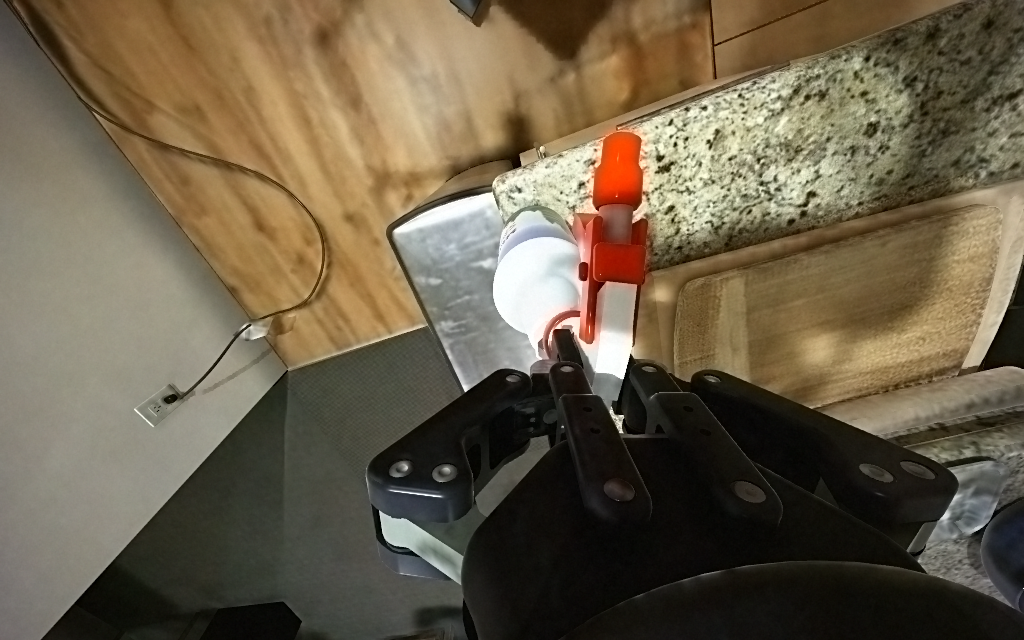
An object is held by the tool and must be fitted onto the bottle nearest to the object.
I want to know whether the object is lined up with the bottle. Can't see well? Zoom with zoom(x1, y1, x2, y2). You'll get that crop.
zoom(380, 220, 690, 530)
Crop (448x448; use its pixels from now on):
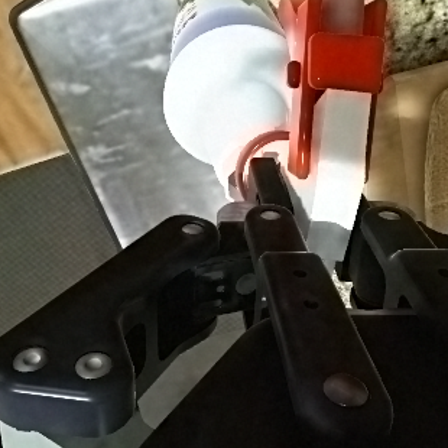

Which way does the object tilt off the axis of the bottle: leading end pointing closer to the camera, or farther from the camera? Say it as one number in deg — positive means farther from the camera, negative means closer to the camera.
+23

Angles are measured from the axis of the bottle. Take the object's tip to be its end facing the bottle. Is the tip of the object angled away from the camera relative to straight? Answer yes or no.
yes

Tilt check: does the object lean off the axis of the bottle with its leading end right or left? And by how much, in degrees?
6 degrees left

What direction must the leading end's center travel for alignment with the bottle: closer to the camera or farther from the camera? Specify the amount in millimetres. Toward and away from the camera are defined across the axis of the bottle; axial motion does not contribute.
10.7 mm farther

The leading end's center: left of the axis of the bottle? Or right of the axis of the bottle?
right

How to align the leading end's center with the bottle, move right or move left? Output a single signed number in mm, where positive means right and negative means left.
-9.6
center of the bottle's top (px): (255, 184)
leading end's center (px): (277, 173)
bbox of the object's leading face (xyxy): [234, 130, 320, 215]
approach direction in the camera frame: [0.00, -0.46, 0.89]
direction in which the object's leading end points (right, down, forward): [0.01, -0.06, 1.00]
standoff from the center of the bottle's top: 12.6 mm
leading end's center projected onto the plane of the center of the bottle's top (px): (273, 157)
